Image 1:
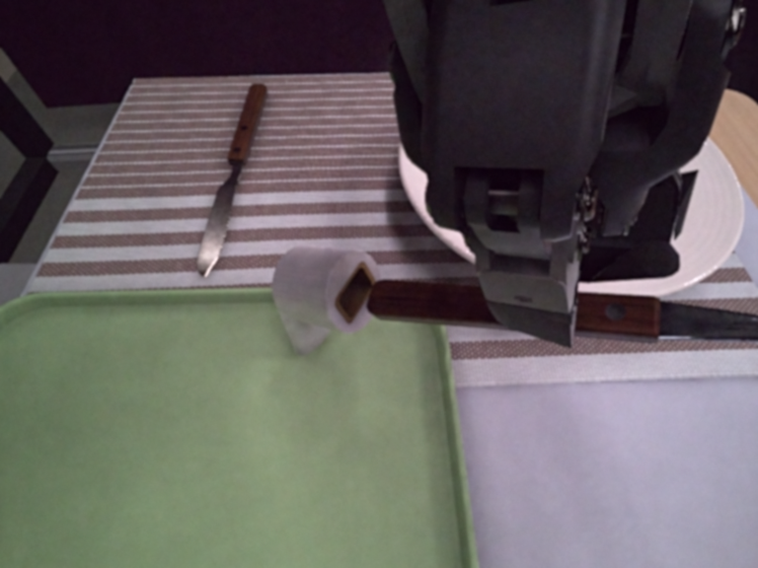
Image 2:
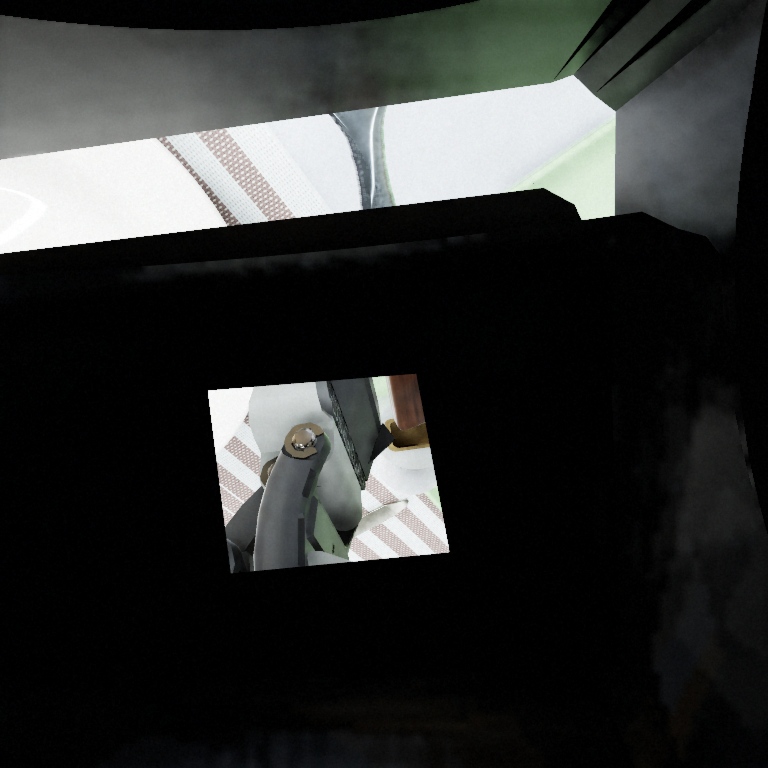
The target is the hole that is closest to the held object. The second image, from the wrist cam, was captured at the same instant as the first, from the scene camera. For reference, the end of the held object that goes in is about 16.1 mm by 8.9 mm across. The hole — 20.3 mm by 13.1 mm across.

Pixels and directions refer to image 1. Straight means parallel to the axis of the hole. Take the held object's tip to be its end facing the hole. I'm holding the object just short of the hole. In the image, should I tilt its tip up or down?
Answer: Up
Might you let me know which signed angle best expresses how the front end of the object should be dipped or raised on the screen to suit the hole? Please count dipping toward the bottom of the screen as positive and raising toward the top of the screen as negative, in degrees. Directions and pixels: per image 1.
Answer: -5°
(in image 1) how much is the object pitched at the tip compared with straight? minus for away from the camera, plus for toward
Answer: +4°
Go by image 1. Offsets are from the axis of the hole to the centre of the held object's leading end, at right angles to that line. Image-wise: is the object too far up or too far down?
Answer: Too far down
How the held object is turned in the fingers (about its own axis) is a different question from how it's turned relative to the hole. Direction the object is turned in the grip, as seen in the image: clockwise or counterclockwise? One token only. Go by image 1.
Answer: counterclockwise
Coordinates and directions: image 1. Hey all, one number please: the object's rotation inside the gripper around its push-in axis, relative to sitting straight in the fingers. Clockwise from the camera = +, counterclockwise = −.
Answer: -19°
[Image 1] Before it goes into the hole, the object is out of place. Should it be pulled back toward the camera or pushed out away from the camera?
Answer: Pulled back
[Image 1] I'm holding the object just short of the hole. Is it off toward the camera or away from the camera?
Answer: It's off away from the camera.
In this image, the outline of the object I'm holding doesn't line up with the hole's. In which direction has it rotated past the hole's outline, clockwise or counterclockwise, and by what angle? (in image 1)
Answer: Counterclockwise, 14°.
